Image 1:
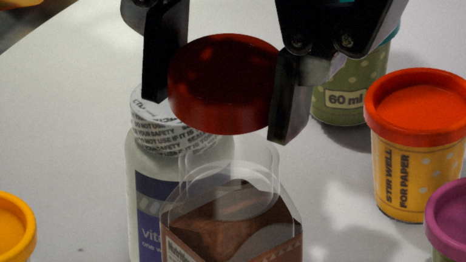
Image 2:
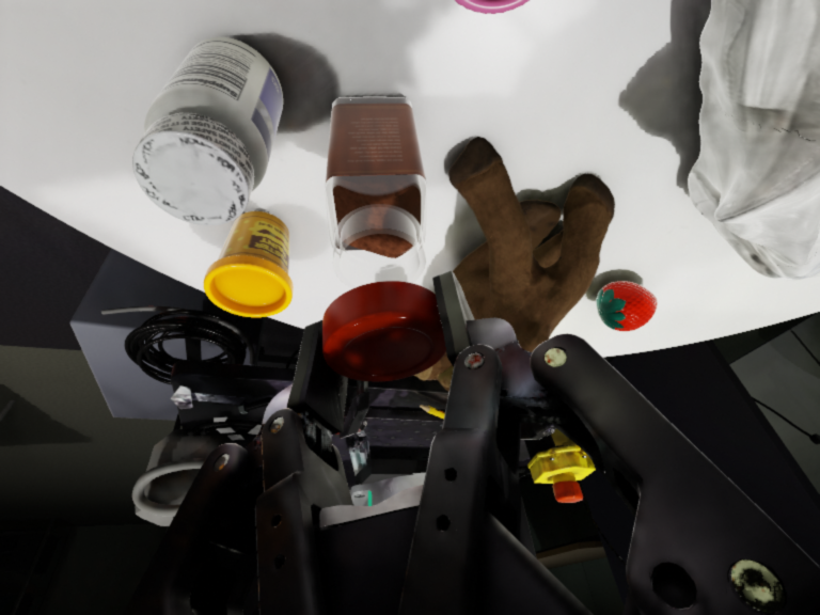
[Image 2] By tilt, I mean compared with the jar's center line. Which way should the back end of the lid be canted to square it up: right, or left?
It should be canted left.
